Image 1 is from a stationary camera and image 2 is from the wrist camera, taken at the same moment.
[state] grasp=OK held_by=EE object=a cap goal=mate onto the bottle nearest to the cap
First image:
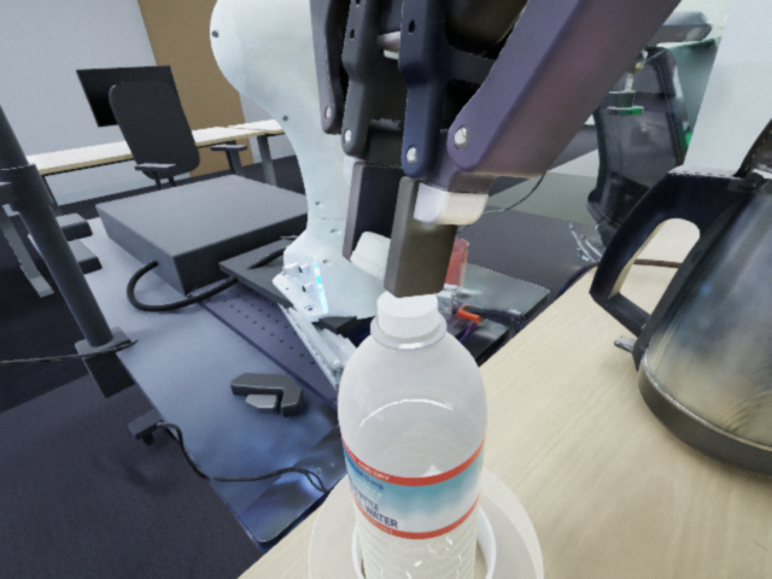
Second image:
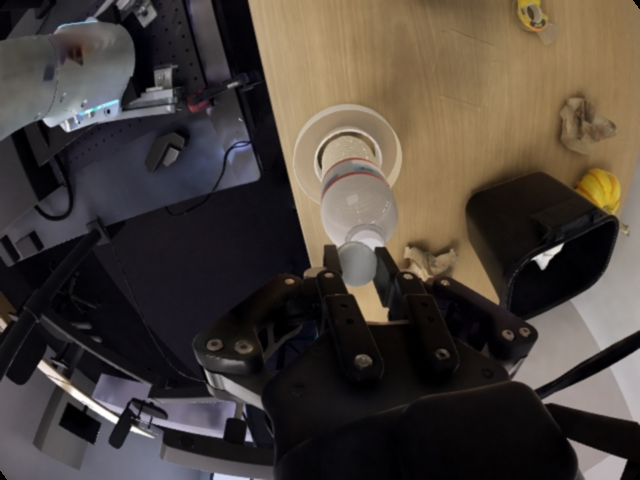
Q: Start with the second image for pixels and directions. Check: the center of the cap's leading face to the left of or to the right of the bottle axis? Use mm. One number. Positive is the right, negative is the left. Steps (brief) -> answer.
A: Leading end at (353, 262), bottle at (367, 251)
Gap along the axis ≈ 8.3 mm
Pushed straight on, it lands at (352, 254)
Its miss has a component of 14.9 px to the left
Scale that way ≈ 1.5 px/mm
Offset = 14.9 / 1.5 = 9.9 mm
=> -9.9
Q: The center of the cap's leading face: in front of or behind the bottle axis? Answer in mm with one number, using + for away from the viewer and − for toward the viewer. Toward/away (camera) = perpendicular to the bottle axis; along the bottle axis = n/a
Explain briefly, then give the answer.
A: The second image: leading end at (353, 262), bottle at (367, 251)
The first image: leading end at (385, 273), bottle at (407, 300)
Let g be the gap along the axis, d the offset away from the second image's camera, and s the offset to the right in the second image
s ≈ -9.9 mm
In the second image it looks 5.3 mm out along the axis: 0.63 g + 0.77 d + 0.03 s = 5.3
In the first image it looks 10.3 mm out along the axis: 0.86 g - 0.38 d - 0.34 s = 10.3
Solving: g = 8.3 mm, d = 0.5 mm
=> 0.5
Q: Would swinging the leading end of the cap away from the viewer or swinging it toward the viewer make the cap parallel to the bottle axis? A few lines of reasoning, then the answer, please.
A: Leading end at (353, 262)
10 mm back along its center line: (356, 265)
If it were straight, that would be at (355, 273)
The difference has a component of 6.0 px toward the viewer
At about 1.21 px/mm, that's 6.0 / 1.21 = 5.0 mm
Its rear end leans asin(5.0 / 10) = 30° that way, so its leading end points away from the viewer
=> Toward
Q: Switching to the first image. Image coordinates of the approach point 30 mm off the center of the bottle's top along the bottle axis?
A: (403, 222)
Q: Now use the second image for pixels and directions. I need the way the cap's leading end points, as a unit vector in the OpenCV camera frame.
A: [-0.04, -0.08, 1.00]
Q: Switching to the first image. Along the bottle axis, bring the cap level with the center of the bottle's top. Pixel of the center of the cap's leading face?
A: (386, 293)
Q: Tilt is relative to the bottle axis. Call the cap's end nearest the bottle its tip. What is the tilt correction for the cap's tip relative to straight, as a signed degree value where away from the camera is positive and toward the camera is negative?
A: +16°
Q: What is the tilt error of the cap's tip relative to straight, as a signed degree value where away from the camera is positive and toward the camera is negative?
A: -16°
